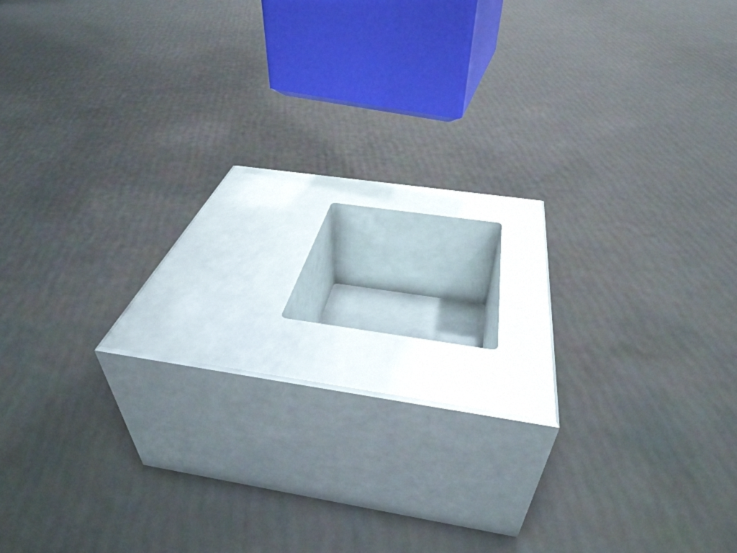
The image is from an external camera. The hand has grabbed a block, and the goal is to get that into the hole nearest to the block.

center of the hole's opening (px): (402, 265)
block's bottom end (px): (390, 75)
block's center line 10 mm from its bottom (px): (392, 34)
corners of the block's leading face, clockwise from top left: (271, 96), (339, 36), (492, 57), (458, 126)
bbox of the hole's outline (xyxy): [280, 202, 501, 350]
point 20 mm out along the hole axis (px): (407, 196)
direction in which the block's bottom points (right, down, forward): [-0.02, 0.76, 0.65]
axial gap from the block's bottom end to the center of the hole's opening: 35.0 mm
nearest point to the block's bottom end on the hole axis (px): (411, 136)
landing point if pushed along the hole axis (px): (385, 193)

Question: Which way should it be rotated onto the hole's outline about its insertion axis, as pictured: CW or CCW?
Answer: CCW

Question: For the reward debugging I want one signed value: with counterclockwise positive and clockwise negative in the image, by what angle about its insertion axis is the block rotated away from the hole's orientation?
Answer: -8°

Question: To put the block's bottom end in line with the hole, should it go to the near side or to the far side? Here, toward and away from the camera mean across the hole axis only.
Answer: near side

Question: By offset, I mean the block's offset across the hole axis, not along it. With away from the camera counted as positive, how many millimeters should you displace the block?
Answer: -33.2 mm

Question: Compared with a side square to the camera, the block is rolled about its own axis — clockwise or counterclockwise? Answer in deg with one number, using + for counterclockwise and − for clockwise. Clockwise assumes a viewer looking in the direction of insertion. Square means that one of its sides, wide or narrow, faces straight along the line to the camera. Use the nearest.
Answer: -16
